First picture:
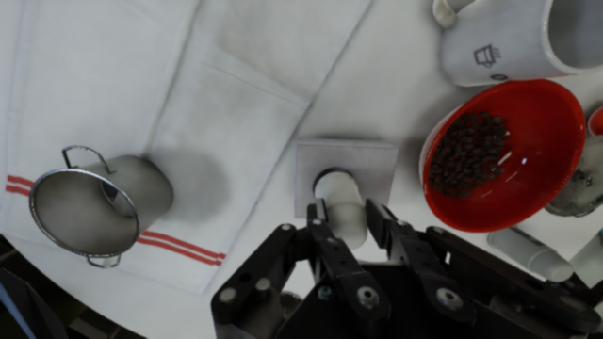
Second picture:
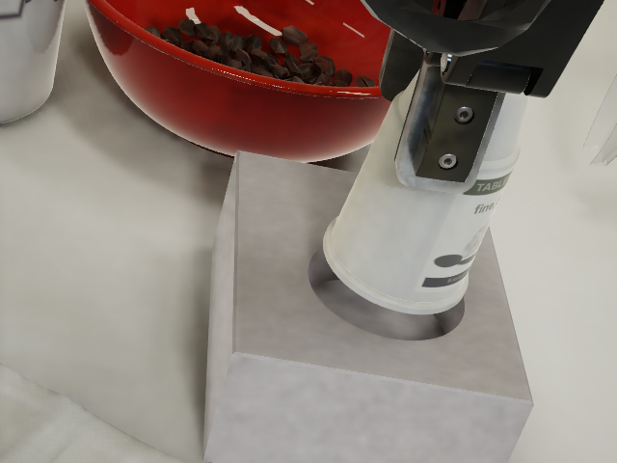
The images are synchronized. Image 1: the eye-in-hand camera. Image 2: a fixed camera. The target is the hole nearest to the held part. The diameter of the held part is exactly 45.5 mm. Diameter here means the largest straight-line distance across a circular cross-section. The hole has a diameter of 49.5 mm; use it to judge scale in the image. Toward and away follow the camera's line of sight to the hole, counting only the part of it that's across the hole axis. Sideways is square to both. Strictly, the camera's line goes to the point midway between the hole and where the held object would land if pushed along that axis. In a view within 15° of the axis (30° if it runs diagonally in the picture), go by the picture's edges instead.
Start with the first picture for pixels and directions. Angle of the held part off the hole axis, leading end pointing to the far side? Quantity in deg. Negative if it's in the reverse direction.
-1

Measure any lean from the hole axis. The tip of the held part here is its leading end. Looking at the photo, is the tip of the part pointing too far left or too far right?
It's pointing too far right.

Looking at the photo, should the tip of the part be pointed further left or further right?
It should be pointed further left.

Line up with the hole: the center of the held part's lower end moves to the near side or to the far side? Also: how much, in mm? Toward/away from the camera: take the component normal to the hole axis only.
0.4 mm to the far side
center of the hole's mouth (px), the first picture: (334, 188)
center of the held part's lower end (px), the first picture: (336, 191)
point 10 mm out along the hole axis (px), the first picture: (336, 192)
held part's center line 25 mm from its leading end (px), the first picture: (340, 204)
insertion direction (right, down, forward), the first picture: [-0.04, -0.31, 0.95]
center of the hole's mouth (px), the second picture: (386, 287)
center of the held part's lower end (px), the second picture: (394, 263)
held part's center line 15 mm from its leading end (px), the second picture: (411, 225)
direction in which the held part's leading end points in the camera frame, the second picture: [-0.29, 0.76, 0.58]
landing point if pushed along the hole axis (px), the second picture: (386, 287)
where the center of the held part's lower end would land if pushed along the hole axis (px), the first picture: (334, 188)

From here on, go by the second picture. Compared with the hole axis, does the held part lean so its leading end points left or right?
left

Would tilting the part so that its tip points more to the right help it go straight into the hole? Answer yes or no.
yes

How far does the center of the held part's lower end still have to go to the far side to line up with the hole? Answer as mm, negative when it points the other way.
0.4
